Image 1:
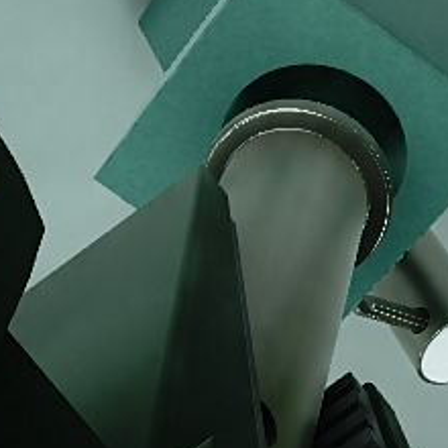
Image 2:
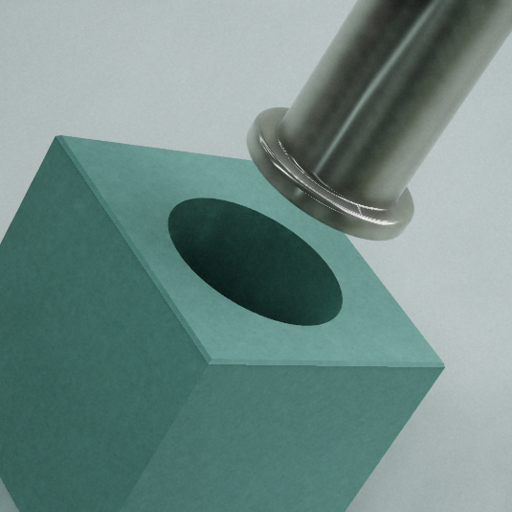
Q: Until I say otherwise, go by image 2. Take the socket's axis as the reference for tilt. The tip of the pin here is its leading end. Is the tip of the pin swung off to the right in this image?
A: No.

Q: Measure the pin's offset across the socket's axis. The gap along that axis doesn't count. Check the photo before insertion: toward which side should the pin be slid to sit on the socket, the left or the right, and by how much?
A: The left, 3 mm

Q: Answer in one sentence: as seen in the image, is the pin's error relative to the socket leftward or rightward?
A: Its error is rightward.

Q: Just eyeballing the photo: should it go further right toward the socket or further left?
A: It should go further left.
